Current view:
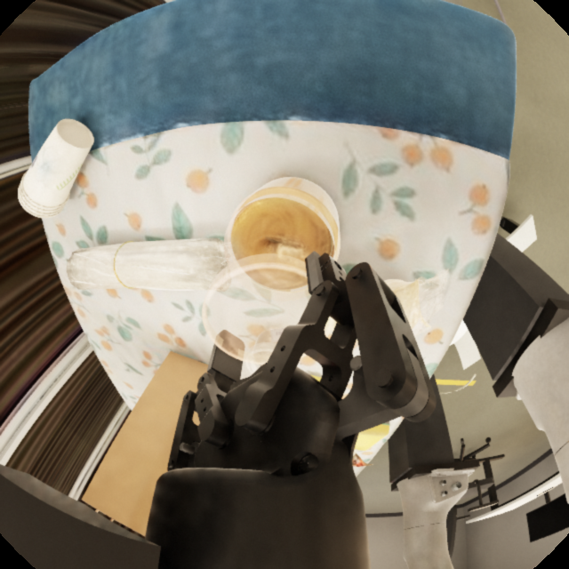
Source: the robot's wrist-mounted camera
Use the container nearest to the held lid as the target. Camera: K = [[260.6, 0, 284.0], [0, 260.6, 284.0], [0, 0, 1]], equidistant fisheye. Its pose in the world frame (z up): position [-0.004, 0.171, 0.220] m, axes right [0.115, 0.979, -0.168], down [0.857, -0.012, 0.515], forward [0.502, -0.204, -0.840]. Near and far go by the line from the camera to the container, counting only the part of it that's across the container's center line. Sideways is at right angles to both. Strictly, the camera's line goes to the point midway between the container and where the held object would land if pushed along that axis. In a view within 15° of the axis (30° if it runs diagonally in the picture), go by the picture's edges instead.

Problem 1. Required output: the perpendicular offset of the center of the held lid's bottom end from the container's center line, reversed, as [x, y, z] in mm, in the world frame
[-29.9, 4.0, 0.0]

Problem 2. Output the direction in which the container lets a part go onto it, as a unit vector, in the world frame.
[0.00, 0.00, -1.00]

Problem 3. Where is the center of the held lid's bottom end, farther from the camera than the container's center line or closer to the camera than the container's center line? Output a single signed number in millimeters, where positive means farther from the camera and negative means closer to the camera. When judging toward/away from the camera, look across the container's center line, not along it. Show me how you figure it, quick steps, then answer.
Leading end at (269, 311), container at (279, 246)
Gap along the axis ≈ 34.9 mm
Pushed straight on, it lands at (279, 283)
Its miss has a component of 34.7 px farther from the camera
Scale that way ≈ 1.22 px/mm
Offset = 34.7 / 1.22 = 28.4 mm
Answer: 28.4

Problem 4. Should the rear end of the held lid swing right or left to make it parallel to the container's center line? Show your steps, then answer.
Leading end at (269, 311)
10 mm back along its center line: (269, 322)
If it were straight, that would be at (265, 321)
The difference has a component of 3.6 px right
At about 1.65 px/mm, that's 3.6 / 1.65 = 2.2 mm
Its rear end leans asin(2.2 / 10) = 13° that way, so its leading end points left
Answer: Left
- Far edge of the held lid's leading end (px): (252, 353)
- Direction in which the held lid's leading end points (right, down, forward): [-0.05, -0.54, 0.84]
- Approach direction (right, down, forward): [0.17, -0.52, 0.84]
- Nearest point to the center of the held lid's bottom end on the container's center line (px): (268, 269)
